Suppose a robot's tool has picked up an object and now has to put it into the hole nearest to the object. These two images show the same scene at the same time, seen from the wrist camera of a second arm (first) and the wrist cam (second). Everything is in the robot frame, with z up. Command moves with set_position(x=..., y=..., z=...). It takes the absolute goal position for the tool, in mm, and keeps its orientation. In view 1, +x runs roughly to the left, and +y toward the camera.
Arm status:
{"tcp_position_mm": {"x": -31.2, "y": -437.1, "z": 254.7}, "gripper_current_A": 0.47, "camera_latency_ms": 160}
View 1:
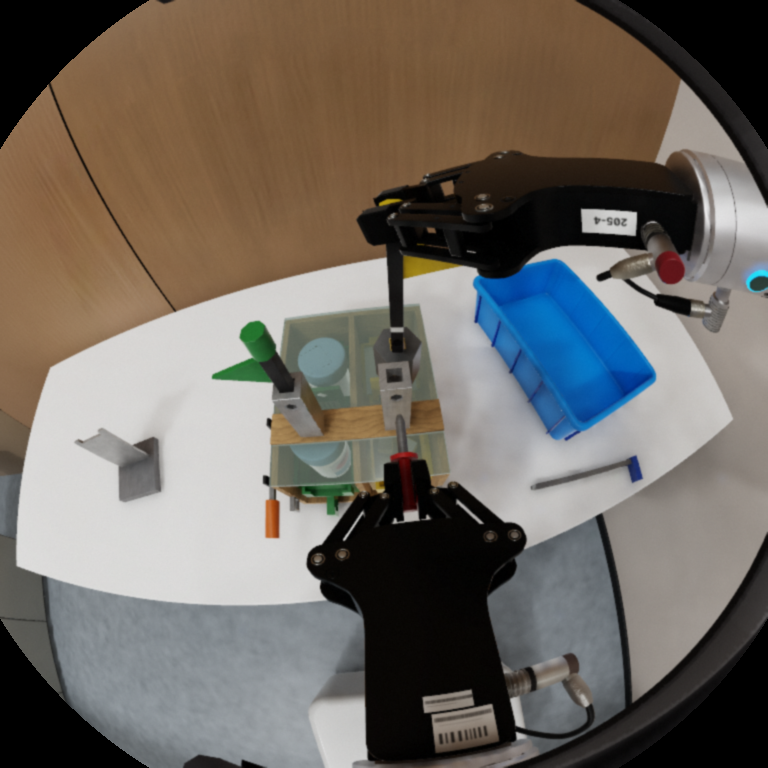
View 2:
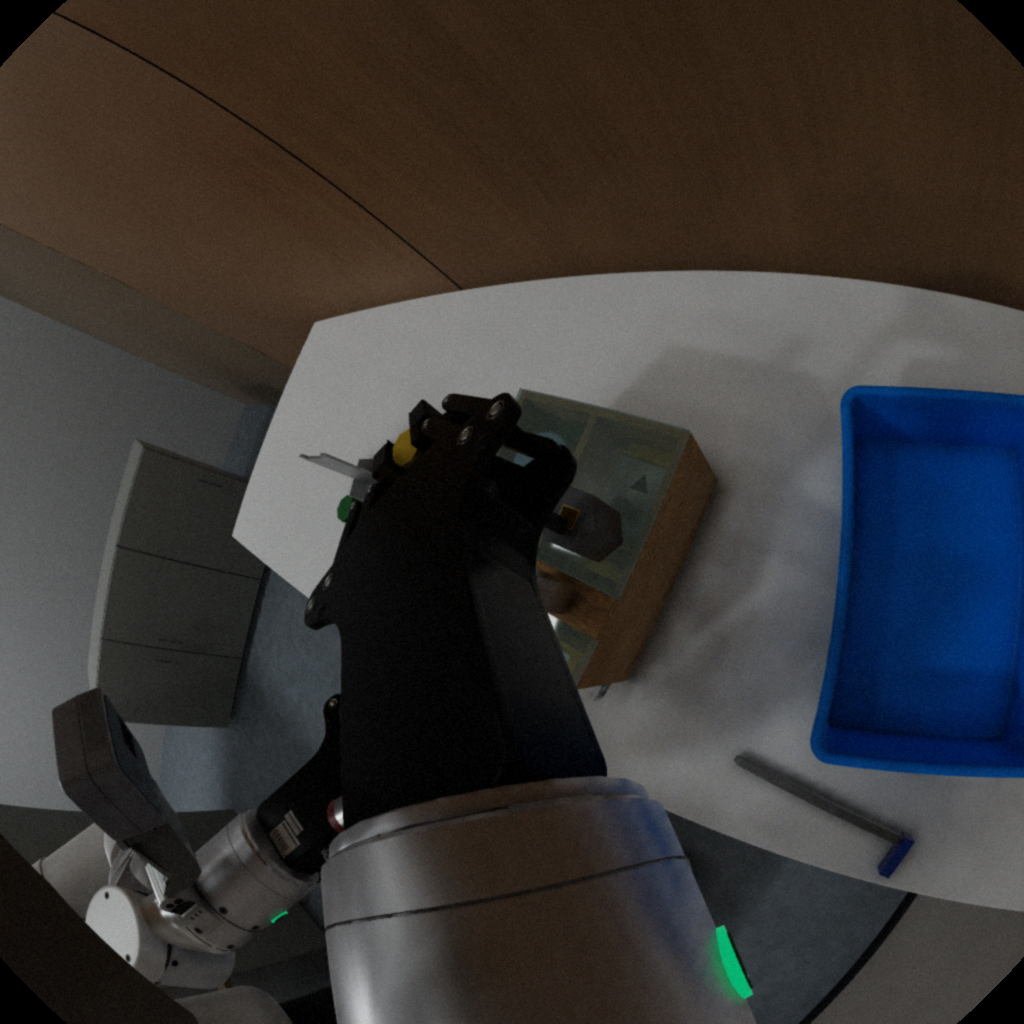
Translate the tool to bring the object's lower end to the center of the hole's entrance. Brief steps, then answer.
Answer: Now at {"x": -31.2, "y": -437.1, "z": 254.7}
Move by {"x": 0.3, "y": -5.9, "z": -0.8}
x: -31.2 + 0.3 = -30.9
y: -437.1 - 5.9 = -443.0
z: 254.7 - 0.8 = 253.9
Final answer: set_position(x=-30.9, y=-443.0, z=253.9)
